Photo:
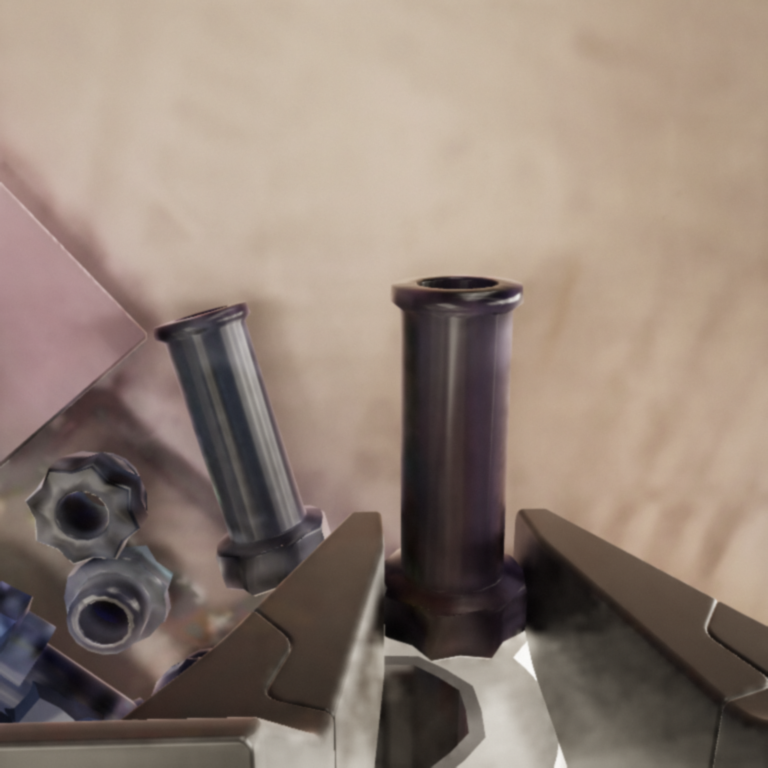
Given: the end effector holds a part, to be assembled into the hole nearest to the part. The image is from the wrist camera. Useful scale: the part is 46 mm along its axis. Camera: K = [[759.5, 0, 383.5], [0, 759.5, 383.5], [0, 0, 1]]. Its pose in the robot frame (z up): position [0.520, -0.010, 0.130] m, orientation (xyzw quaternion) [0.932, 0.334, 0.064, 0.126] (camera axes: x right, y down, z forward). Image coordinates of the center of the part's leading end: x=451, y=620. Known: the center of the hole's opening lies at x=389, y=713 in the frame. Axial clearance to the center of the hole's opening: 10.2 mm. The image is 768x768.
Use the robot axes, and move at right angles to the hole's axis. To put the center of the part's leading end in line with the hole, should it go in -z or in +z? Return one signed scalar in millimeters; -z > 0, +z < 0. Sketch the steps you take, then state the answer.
Move right ≈ -8.0 mm, along [0.77, 0.63, 0.09]
Move away from the camera ≈ -6.3 mm, along [0.07, 0.06, -1.00]
z: -8.0 × 0.09 + -6.3 × -1.0 = 5.6 mm
Final answer: -5.6
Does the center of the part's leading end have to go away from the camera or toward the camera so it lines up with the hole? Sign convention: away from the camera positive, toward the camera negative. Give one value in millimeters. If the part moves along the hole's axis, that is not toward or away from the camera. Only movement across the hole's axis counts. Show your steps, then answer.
Leading end at x=451, y=620, hole at x=389, y=713
Gap along the axis ≈ 10.2 mm
Pushed straight in, it lands at x=449, y=684
Its miss has a component of 31.1 px away from the camera
Scale that way ≈ 4.97 px/mm
Offset = 31.1 / 4.97 = 6.3 mm
Final answer: -6.3
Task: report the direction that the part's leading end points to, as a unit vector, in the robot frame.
[0.65, -0.76, 0.00]
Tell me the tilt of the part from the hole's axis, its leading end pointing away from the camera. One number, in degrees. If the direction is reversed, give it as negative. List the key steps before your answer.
If it were straight, the part would be seen about 57° from end-on
It's seen about 56° from end-on
Its back end leans 57 - 56 = 1° toward the camera, so its leading end points away from the camera
Final answer: +1
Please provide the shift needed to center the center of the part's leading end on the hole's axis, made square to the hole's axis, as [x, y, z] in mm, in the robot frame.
[-6.6, -5.4, 5.5]
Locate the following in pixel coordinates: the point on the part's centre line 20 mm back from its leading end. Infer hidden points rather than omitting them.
x=453, y=484
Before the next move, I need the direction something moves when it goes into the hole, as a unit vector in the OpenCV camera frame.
[0.00, 0.96, 0.28]
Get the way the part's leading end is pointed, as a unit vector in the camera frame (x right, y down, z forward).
[0.01, 0.96, 0.28]
